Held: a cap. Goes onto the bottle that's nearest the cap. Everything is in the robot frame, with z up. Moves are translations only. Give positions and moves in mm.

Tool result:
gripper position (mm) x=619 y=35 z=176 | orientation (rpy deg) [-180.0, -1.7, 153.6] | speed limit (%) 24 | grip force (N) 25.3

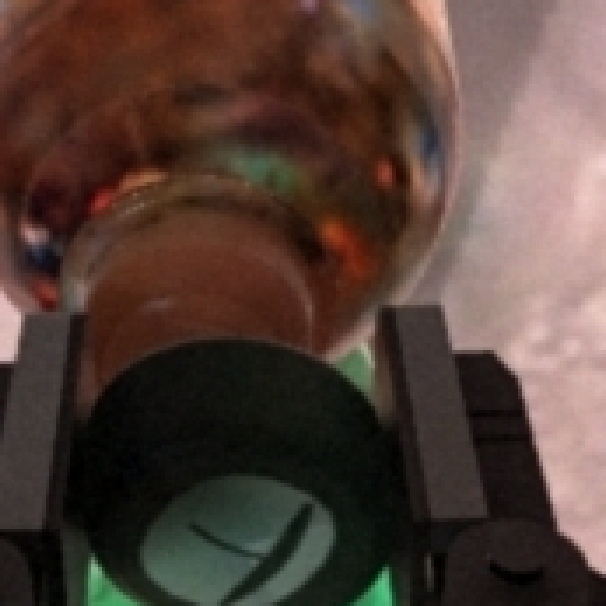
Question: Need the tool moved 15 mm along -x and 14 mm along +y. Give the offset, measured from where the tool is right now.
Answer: x=-15 y=14 z=0
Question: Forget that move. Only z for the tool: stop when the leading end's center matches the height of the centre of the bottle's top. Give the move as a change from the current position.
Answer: x=0 y=0 z=-11
